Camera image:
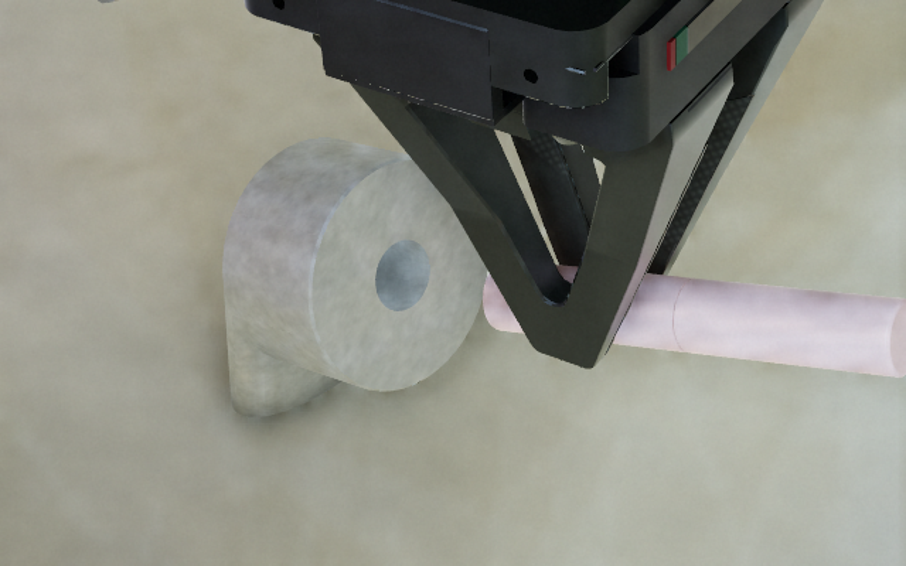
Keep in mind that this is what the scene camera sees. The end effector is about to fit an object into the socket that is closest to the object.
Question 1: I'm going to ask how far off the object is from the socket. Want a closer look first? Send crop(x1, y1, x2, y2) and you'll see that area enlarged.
crop(300, 0, 820, 520)
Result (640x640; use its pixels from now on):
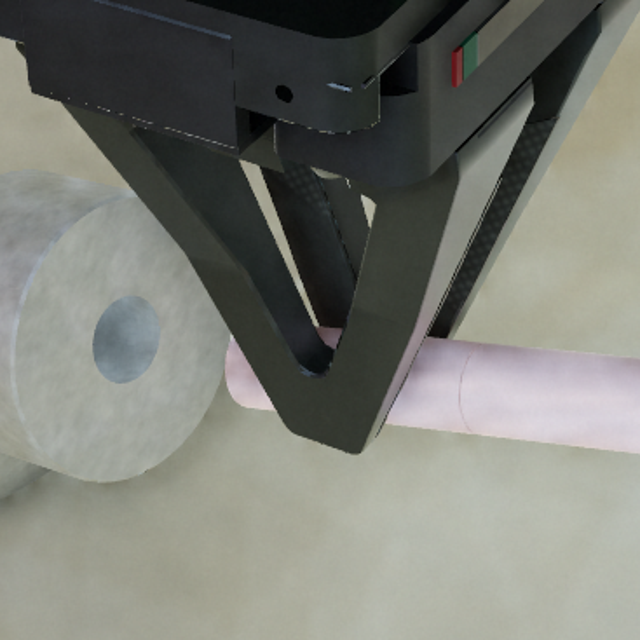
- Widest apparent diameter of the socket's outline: 89 px
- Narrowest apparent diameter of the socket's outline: 65 px
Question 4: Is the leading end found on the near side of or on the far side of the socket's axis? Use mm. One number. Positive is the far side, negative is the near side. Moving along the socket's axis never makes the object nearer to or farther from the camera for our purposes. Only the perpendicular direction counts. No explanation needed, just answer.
8.0
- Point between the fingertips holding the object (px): [354, 404]
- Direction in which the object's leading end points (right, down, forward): [-0.80, -0.08, 0.59]
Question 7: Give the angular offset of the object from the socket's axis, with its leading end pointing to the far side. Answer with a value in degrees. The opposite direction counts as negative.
-9
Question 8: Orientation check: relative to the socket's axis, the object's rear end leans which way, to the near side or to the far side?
Far side
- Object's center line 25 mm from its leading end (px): [386, 378]
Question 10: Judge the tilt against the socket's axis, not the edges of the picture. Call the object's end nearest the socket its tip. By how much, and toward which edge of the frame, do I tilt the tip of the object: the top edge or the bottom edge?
7° toward the top edge
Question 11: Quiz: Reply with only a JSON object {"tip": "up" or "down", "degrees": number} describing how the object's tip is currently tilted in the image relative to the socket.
{"tip": "down", "degrees": 7}
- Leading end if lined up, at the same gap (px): [210, 362]
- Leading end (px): [248, 363]
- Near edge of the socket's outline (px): [94, 330]
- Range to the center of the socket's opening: 46.4 cm
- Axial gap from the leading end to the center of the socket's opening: 19.1 mm
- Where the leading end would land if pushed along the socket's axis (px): [164, 340]
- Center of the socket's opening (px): [126, 339]
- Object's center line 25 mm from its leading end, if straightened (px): [365, 395]
